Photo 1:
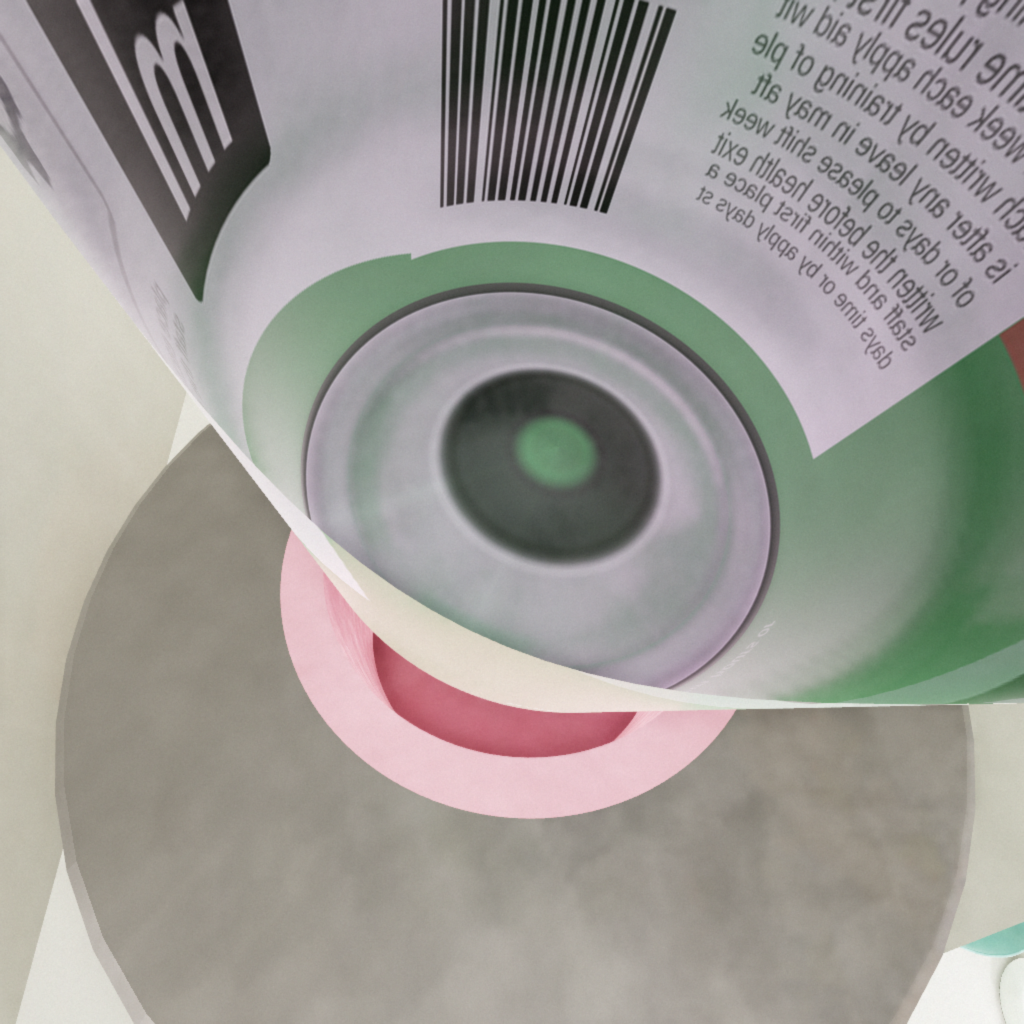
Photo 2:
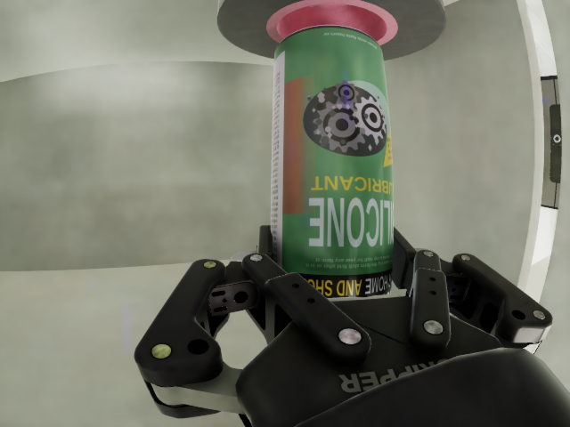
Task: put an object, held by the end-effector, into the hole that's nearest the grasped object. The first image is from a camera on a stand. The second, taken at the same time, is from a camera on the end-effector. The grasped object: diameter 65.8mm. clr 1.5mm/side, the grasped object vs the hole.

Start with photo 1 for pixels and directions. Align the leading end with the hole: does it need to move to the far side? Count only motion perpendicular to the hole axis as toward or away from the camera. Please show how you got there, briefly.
Photo 1: leading end at (550, 465), hole at (525, 536)
Photo 2: leading end at (328, 54), hole at (332, 30)
Let g be the gap along the axis, d the offset away from photo 1's camera, and s the offset to the right in photo 1
s ≈ 2.4 mm
In photo 1 it looks 10.8 mm out along the axis: 0.53 g + 0.85 d - 0.02 s = 10.8
In photo 2 it looks 15.6 mm out along the axis: 0.9 g + 0.28 d - 0.34 s = 15.6
Solving: g = 17.7 mm, d = 1.7 mm
Answer: No
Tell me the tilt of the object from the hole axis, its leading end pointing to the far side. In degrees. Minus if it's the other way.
+9
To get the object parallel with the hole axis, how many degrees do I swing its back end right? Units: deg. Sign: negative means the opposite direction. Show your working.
Leading end at (550, 465)
30 mm back along its center line: (633, 286)
If it were straight, that would be at (585, 247)
The difference has a component of 50.5 px right
At about 11.47 px/mm, that's 50.5 / 11.47 = 4.4 mm
Its back end leans asin(4.4 / 30) = 8° that way, so its leading end points left
Answer: -8
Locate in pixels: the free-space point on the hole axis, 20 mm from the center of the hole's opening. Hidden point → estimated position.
(533, 462)
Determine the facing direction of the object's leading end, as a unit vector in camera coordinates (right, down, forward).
[-0.16, 0.41, 0.90]
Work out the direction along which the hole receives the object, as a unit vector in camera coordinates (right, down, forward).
[-0.04, 0.57, 0.82]
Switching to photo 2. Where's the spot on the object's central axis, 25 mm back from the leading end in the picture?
(330, 89)
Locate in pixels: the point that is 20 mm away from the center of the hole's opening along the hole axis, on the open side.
(333, 58)
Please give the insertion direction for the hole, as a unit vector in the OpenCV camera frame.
[0.00, -0.98, -0.18]
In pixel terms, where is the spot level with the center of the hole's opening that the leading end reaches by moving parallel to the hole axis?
(327, 29)
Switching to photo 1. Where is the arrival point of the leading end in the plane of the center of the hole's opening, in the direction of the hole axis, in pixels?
(539, 530)
